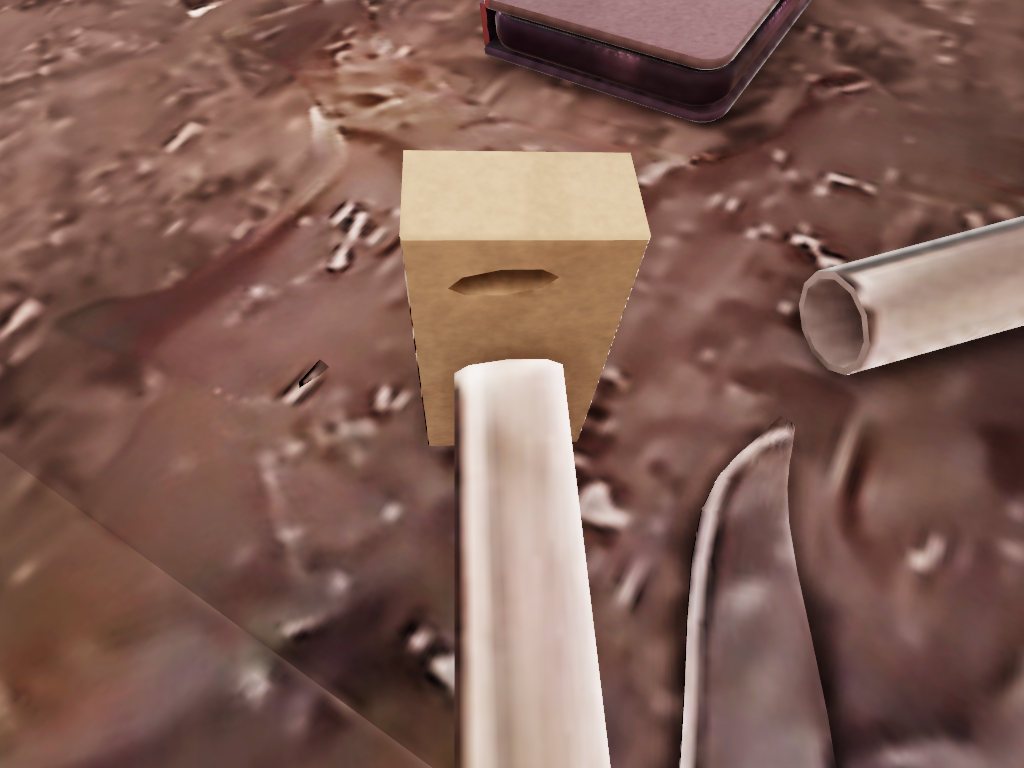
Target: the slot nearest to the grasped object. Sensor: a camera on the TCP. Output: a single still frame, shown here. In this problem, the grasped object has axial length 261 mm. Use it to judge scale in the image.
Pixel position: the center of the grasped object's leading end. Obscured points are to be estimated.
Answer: [508, 368]
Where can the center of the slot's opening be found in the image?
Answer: [503, 282]
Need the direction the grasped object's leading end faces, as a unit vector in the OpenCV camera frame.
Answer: [-0.05, -0.84, 0.54]
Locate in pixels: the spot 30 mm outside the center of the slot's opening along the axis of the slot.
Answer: [518, 496]
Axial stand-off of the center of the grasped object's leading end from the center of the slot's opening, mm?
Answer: 12 mm
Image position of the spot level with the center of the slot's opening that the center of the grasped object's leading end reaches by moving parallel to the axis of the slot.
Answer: [503, 298]
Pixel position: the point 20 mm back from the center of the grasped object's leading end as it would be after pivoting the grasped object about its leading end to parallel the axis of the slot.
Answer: [518, 519]
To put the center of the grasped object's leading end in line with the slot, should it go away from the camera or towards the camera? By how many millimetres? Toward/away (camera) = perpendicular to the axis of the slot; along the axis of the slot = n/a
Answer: Towards, 3 mm
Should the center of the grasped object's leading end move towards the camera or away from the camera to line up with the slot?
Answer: Towards
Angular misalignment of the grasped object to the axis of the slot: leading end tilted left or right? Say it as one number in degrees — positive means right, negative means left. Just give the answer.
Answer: 0
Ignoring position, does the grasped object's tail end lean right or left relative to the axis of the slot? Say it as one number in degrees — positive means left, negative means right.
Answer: 0
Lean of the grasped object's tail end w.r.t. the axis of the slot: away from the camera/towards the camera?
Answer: Towards
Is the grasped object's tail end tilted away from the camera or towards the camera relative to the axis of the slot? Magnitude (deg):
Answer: Towards, 2°
